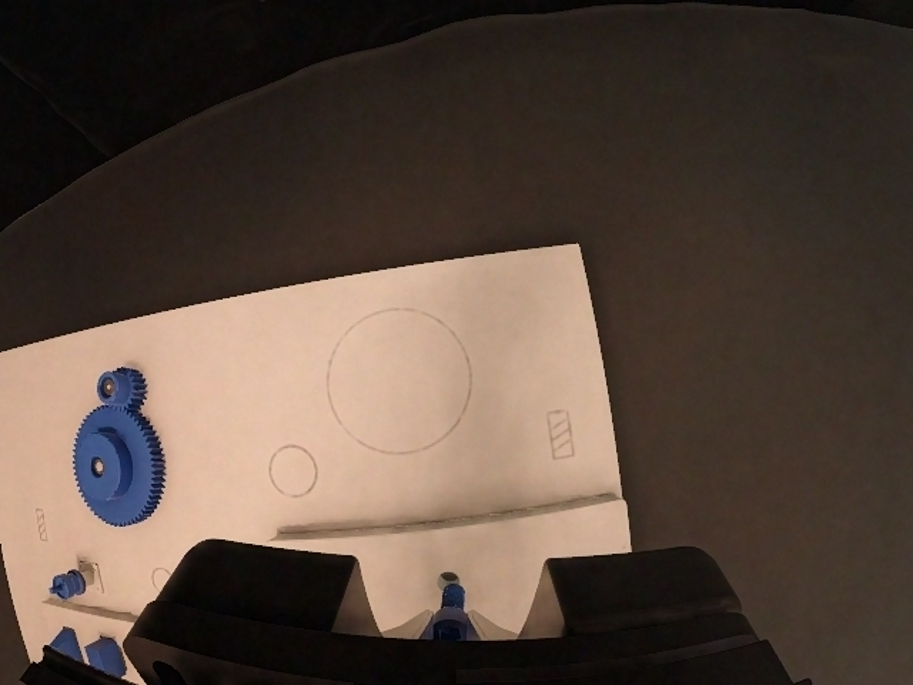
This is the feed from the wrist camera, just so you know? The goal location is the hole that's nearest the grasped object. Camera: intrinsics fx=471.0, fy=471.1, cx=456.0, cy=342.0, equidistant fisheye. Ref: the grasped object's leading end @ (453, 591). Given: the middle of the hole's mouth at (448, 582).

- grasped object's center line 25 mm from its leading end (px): (449, 628)
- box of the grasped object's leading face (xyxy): [442, 582, 465, 600]
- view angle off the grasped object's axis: 31°
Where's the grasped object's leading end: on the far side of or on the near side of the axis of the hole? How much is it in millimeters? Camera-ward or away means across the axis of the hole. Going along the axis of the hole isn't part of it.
far side, 0.5 mm
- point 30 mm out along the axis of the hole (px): (443, 610)
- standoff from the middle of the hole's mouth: 8.8 mm
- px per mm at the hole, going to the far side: 2.3
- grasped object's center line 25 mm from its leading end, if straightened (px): (450, 617)
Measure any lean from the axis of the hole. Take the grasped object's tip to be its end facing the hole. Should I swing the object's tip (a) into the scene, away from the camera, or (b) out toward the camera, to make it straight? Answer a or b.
a
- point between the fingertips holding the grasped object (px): (448, 619)
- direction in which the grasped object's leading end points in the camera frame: [0.05, -0.02, 1.00]
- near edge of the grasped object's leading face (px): (455, 582)
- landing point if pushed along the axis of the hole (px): (454, 584)
